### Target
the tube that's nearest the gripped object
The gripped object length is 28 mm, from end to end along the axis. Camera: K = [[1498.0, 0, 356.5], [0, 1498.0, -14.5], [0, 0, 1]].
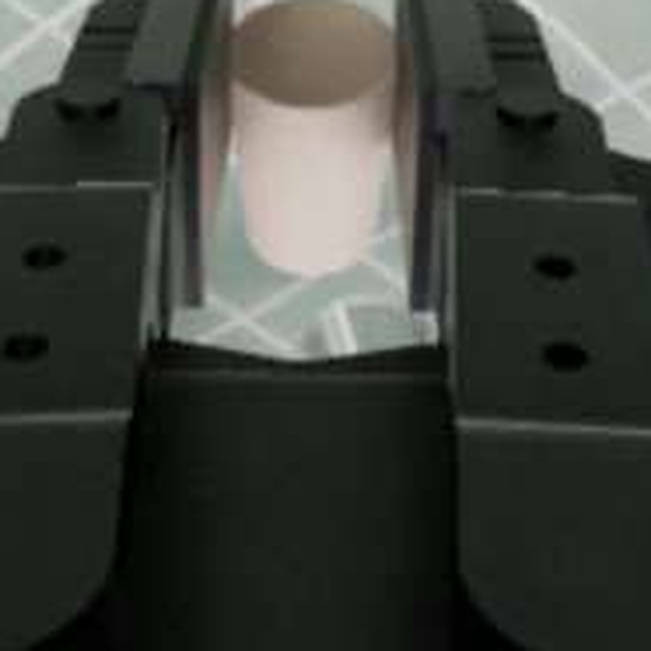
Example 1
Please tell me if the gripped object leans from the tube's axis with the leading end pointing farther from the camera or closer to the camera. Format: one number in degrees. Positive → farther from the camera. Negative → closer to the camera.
-1
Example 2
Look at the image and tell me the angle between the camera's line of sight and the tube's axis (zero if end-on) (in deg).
36°
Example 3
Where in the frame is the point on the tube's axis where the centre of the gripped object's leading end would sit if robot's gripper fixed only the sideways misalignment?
(329, 227)
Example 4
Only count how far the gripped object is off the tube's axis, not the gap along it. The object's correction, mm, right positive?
2.1 mm
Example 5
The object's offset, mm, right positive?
-2.1 mm
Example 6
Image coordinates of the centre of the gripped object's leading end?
(310, 228)
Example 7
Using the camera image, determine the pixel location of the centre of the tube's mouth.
(364, 354)
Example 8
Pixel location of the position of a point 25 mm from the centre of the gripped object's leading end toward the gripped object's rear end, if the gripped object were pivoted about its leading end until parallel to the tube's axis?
(267, 80)
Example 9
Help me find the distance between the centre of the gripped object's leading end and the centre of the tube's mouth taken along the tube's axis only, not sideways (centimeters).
2.59 cm
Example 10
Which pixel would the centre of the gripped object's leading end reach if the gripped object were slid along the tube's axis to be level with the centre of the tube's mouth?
(347, 354)
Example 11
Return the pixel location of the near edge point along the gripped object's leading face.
(324, 277)
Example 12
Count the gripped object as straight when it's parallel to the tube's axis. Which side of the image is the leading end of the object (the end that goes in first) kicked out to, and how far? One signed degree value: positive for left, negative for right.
12°
